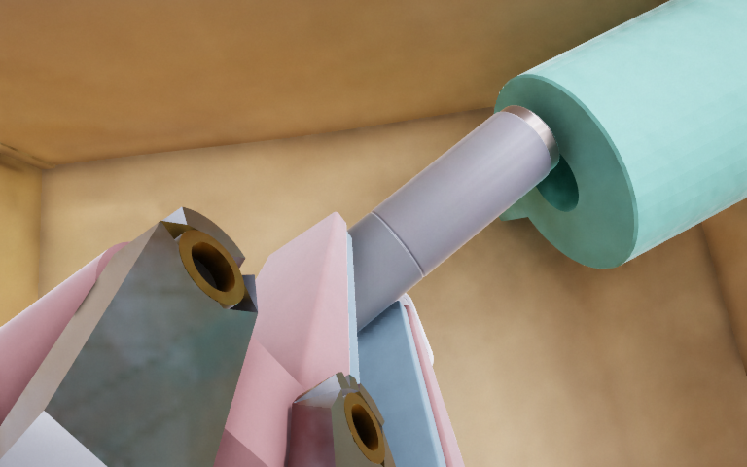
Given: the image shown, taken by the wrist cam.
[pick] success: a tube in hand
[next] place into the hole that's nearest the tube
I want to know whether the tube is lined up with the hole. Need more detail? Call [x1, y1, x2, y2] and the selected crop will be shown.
[240, 0, 610, 370]
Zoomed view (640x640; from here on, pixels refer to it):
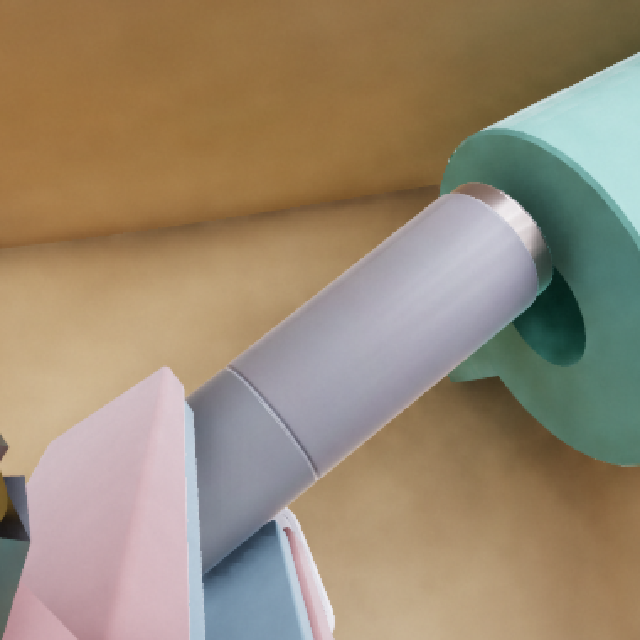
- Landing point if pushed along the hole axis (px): (527, 225)
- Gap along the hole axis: 4.8 mm
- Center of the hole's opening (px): (538, 306)
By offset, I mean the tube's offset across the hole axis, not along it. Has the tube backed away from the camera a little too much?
No
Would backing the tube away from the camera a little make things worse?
No
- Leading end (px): (500, 238)
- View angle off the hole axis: 63 degrees
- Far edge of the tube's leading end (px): (473, 256)
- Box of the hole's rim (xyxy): [497, 244, 585, 366]
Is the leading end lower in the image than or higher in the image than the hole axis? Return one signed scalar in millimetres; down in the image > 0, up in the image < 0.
-12.6
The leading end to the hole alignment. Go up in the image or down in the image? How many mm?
12.6 mm down
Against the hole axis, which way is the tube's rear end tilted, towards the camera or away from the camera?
Towards
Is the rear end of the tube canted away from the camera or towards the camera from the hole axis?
Towards
